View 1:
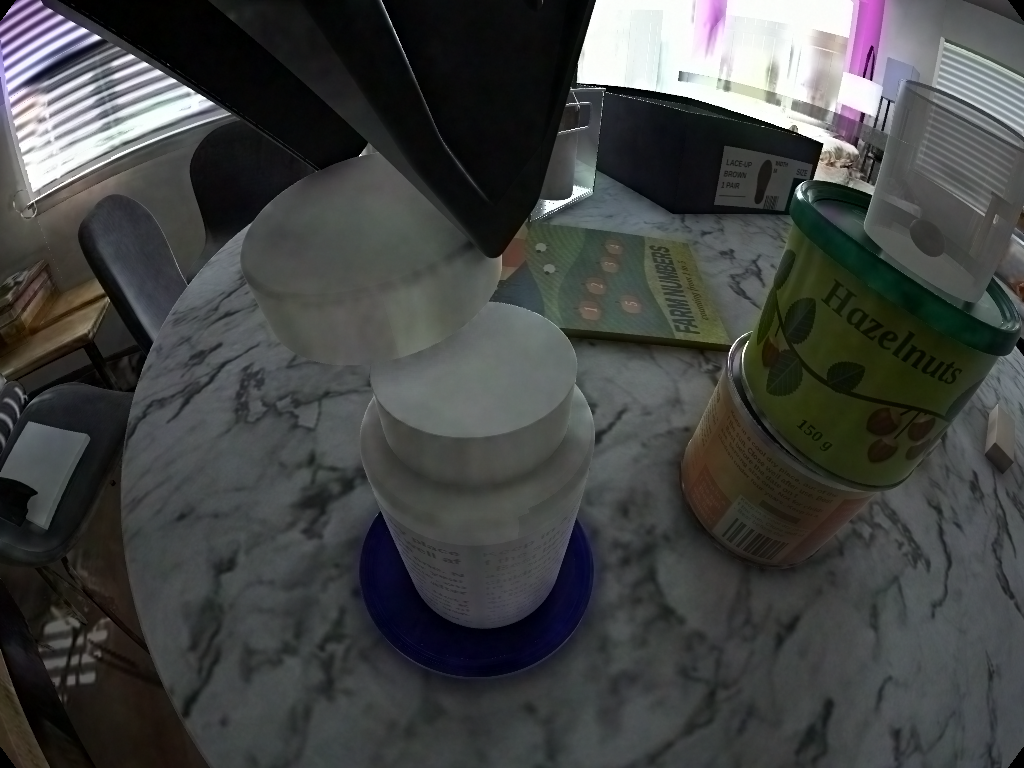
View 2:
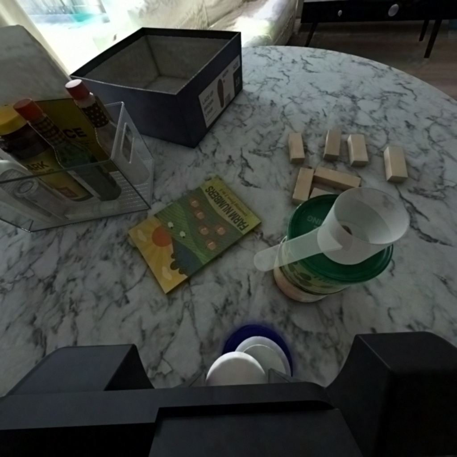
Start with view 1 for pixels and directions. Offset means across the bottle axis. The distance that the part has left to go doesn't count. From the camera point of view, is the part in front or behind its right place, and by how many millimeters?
Behind, 12 mm
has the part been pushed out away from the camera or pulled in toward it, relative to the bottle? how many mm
pushed out away from the camera, 12 mm
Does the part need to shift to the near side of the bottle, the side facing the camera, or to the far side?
near
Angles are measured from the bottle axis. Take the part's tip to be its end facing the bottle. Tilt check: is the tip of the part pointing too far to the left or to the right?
right
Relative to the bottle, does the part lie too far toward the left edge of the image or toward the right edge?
It lies too far toward the left edge.
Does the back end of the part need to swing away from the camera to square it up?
Yes
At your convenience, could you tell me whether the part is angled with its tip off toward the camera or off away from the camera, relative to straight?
Away
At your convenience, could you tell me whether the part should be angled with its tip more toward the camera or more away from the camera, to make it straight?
Toward
